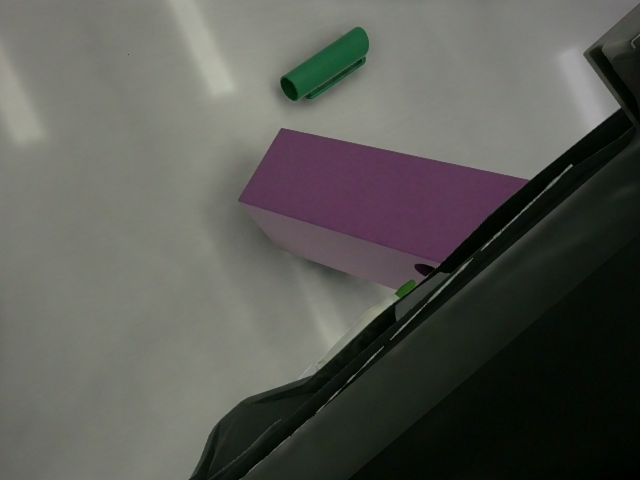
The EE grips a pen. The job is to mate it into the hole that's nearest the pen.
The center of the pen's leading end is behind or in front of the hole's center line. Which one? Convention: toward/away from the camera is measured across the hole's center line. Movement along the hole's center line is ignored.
In front

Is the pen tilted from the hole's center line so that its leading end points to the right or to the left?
Right

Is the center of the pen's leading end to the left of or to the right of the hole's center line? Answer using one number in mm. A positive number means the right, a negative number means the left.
-3.3

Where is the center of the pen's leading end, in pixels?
(414, 280)

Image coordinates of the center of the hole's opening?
(431, 273)

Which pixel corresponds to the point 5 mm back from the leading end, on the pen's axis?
(402, 293)

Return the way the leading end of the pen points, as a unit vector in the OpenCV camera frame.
[0.69, -0.69, 0.24]

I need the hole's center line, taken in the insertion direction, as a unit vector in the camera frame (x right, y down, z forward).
[0.45, -0.84, 0.30]

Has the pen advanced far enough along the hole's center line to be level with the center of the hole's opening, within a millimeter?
No

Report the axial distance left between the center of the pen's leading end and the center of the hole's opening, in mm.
5.8 mm

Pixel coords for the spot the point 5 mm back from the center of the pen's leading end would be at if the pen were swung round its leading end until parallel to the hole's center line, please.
(407, 296)

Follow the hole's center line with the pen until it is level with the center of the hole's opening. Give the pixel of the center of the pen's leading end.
(422, 262)
